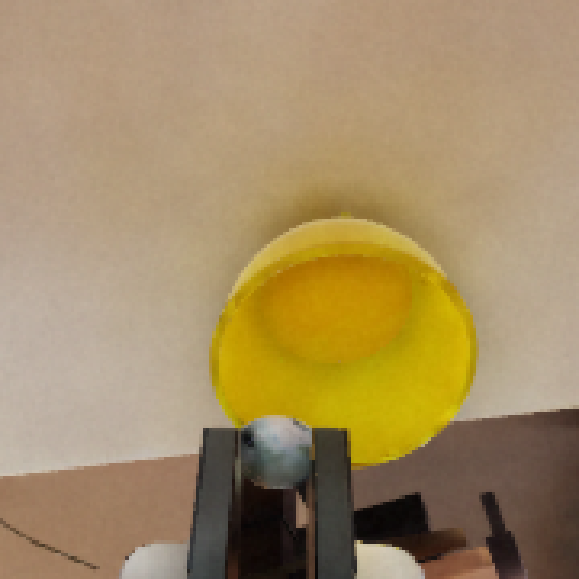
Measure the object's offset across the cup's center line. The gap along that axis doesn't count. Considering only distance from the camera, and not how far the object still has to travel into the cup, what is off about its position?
It is too far from the camera
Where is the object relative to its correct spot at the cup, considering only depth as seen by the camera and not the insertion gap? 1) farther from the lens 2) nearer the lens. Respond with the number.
1
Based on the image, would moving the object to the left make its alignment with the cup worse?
Yes
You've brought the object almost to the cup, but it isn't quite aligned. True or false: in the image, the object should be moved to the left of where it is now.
False
